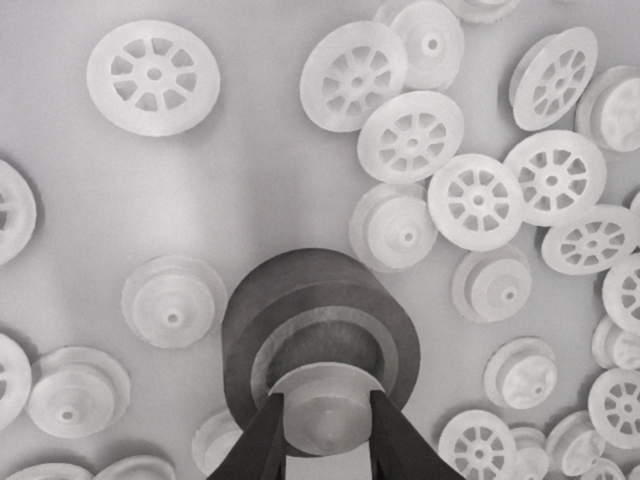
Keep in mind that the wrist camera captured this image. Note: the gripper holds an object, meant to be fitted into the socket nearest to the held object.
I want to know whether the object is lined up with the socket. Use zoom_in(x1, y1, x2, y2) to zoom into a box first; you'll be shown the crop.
zoom_in(200, 220, 460, 480)
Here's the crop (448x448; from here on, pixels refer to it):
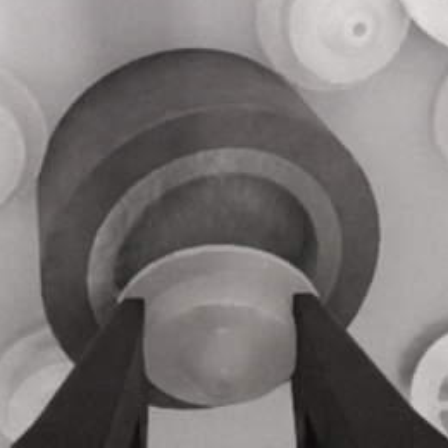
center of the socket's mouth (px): (218, 267)
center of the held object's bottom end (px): (218, 312)
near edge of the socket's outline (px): (185, 181)
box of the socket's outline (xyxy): [113, 172, 318, 356]
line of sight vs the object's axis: 50 deg
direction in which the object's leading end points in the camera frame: [-0.02, -0.52, 0.85]
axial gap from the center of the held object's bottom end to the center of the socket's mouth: 7.9 mm
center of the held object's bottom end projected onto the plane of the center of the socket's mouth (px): (205, 280)
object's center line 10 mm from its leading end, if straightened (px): (236, 360)
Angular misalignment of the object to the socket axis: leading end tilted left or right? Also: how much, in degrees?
right, 15 deg
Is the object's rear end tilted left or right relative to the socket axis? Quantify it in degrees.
left, 15 deg
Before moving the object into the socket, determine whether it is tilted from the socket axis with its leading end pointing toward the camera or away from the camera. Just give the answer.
toward
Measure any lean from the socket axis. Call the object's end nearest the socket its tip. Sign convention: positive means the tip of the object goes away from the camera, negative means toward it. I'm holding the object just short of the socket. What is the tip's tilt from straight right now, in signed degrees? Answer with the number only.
-10
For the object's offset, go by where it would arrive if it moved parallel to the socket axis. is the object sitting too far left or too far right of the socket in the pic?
too far left
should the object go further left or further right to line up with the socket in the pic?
further right
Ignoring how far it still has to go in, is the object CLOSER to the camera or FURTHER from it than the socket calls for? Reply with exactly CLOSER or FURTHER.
FURTHER
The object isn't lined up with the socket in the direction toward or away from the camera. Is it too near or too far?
Too far
